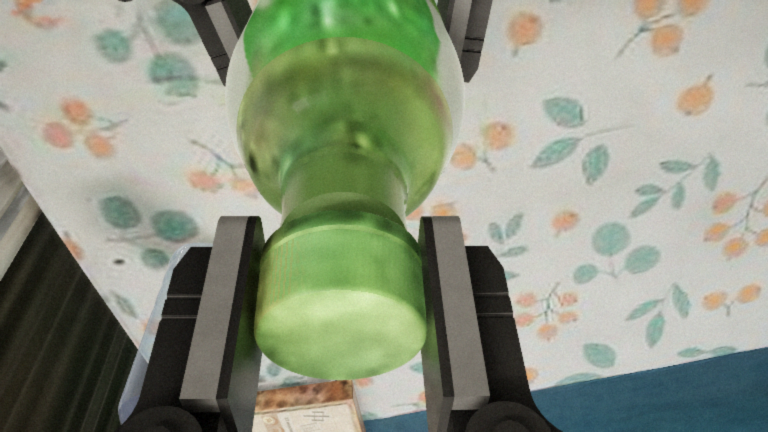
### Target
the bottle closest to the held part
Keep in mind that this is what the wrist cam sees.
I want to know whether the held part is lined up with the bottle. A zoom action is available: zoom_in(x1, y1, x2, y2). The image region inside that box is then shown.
zoom_in(250, 170, 480, 400)
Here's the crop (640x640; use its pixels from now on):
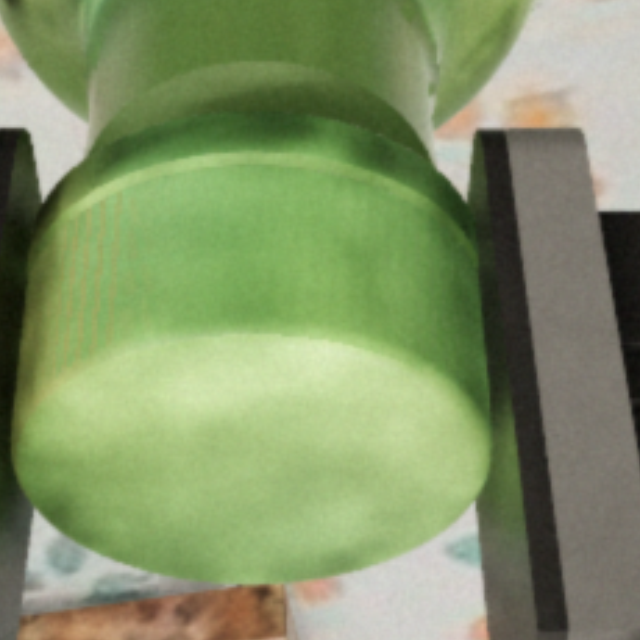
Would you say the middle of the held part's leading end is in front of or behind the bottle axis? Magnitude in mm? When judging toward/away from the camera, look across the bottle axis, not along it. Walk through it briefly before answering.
Leading end at (256, 260), bottle at (260, 209)
Gap along the axis ≈ 5.1 mm
Pushed straight on, it lands at (258, 212)
Its miss has a component of 3.2 px away from the viewer
Scale that way ≈ 10.95 px/mm
Offset = 3.2 / 10.95 = 0.3 mm
Answer: Behind, 0.3 mm
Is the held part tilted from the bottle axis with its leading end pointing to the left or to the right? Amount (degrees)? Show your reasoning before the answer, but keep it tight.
Leading end at (256, 260)
10 mm back along its center line: (255, 383)
If it were straight, that would be at (253, 365)
The difference has a component of 2.1 px to the right
At about 15.73 px/mm, that's 2.1 / 15.73 = 0.1 mm
Its tail end leans asin(0.1 / 10) = 1° that way, so its leading end points to the left
Answer: Left, 1°
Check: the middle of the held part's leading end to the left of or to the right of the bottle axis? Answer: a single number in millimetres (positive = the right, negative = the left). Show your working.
Leading end at (256, 260), bottle at (260, 209)
Gap along the axis ≈ 5.1 mm
Pushed straight on, it lands at (258, 212)
Its miss has a component of 1.6 px to the left
Scale that way ≈ 14.31 px/mm
Offset = 1.6 / 14.31 = 0.1 mm
Answer: -0.1
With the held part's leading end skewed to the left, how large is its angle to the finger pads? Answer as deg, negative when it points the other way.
0
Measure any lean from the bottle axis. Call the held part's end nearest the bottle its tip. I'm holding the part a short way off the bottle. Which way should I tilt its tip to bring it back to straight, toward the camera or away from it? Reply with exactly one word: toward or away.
away
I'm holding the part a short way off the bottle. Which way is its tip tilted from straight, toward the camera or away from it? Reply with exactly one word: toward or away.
toward
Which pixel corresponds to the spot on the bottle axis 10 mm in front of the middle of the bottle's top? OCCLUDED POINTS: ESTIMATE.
(257, 307)
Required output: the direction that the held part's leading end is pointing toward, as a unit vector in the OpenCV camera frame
[-0.03, -0.74, 0.67]
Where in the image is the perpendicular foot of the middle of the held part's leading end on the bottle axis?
(258, 257)
